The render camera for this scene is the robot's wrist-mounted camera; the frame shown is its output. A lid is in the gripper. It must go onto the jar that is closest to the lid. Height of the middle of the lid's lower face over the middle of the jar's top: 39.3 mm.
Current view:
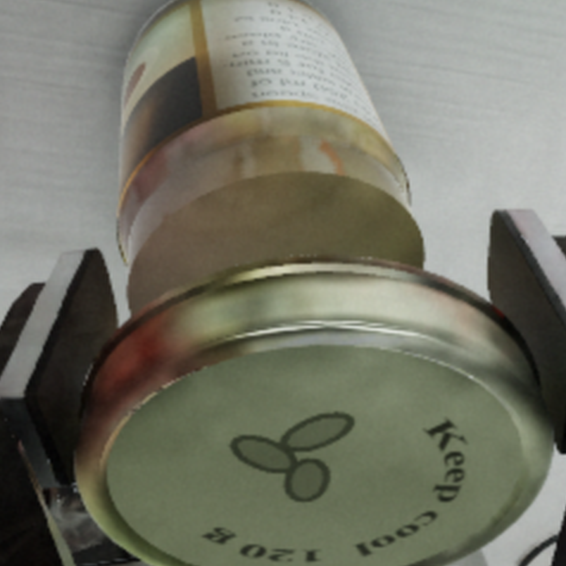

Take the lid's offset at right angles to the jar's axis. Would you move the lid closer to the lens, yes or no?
No

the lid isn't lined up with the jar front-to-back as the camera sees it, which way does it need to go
back, away from the camera

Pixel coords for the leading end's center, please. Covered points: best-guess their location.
[310, 422]

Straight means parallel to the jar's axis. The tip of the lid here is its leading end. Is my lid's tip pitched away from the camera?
Yes.

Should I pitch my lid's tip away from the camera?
No.

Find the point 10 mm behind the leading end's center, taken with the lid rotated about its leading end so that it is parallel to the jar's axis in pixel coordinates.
[323, 481]

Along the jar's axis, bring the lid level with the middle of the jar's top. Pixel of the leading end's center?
[274, 251]

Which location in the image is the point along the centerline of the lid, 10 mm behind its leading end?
[315, 479]

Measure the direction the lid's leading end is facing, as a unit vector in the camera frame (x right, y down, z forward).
[-0.03, -0.55, 0.83]

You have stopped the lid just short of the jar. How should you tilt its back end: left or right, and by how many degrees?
Right, 6.8°

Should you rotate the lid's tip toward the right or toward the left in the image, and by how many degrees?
Toward the left, 6.8°

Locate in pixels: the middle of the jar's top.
[280, 287]

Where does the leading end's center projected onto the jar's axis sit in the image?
[315, 456]

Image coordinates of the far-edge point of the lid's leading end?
[332, 536]
